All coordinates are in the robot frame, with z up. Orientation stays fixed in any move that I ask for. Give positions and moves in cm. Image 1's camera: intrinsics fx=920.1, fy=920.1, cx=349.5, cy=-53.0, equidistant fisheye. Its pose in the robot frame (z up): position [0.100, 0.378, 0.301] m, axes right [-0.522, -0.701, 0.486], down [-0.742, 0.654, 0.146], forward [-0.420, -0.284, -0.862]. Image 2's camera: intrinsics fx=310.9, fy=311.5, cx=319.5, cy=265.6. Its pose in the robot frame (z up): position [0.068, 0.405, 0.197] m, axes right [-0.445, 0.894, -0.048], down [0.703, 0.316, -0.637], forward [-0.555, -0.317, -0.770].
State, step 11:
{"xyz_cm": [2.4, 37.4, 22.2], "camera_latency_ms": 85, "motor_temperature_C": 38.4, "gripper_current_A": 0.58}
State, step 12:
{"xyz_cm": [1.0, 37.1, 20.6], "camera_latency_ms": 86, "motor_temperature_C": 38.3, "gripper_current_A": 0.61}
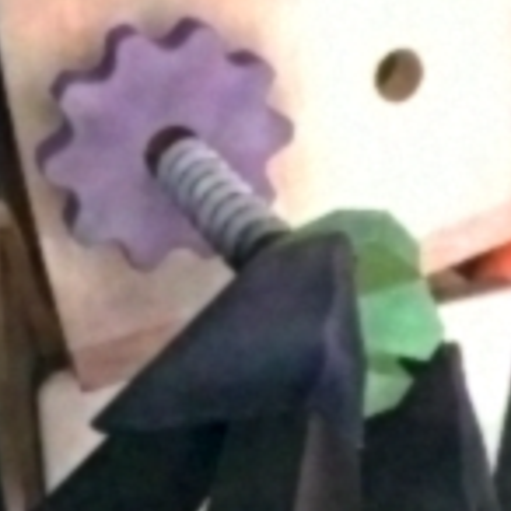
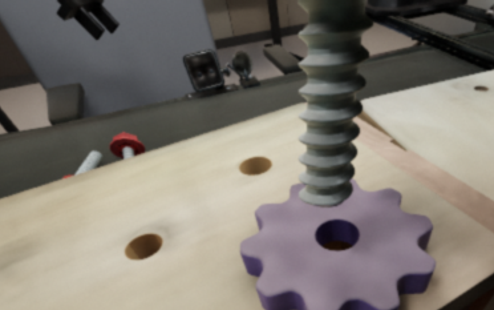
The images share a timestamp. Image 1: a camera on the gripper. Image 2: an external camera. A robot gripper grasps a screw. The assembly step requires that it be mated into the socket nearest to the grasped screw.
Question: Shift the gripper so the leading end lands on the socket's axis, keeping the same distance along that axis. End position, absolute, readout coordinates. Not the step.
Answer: [0.3, 37.1, 20.6]
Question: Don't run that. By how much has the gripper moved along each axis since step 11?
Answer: [-1.4, -0.3, -1.6]
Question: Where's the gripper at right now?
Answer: [1.0, 37.1, 20.6]
